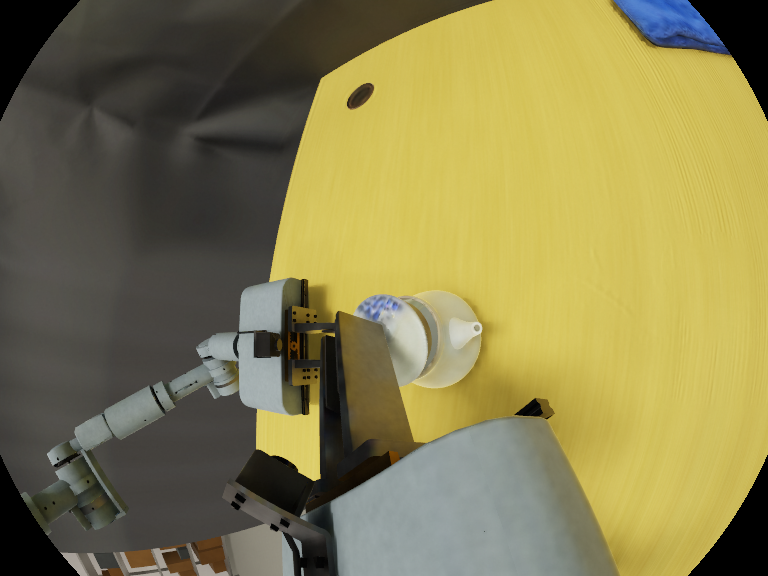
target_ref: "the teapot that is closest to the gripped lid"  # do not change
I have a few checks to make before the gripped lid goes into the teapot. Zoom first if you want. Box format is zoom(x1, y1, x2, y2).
zoom(360, 270, 490, 400)
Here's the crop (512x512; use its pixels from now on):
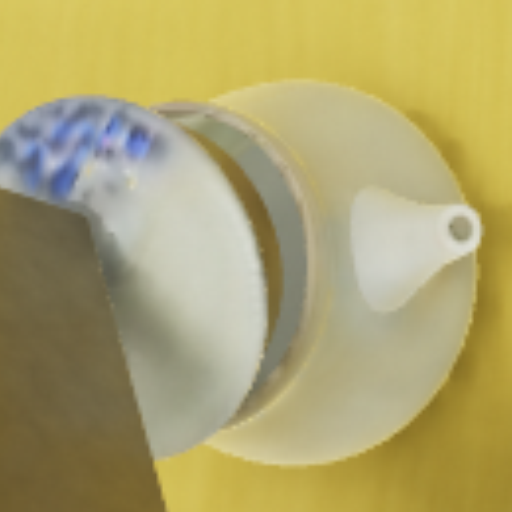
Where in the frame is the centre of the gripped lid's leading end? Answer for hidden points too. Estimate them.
[152, 263]
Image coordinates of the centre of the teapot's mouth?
[163, 268]
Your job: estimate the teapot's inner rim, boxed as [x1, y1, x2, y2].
[41, 111, 305, 425]
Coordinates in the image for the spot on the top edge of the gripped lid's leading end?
[138, 116]
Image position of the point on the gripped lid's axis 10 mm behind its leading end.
[119, 275]
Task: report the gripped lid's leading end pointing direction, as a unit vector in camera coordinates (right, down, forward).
[0.60, -0.08, 0.80]
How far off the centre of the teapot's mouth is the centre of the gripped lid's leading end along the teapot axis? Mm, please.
7.5 mm
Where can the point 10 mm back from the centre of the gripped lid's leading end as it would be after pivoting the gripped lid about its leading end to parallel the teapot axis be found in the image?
[119, 261]
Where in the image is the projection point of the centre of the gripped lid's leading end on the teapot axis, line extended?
[140, 267]
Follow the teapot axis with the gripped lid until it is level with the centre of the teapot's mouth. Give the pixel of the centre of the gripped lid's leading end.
[175, 264]
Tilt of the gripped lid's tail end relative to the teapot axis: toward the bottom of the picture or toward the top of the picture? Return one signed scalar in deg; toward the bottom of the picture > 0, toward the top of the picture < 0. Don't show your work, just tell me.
14
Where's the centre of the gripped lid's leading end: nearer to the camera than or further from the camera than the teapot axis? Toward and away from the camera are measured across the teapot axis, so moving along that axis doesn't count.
nearer
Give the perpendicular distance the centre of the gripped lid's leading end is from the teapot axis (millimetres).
2.7 mm
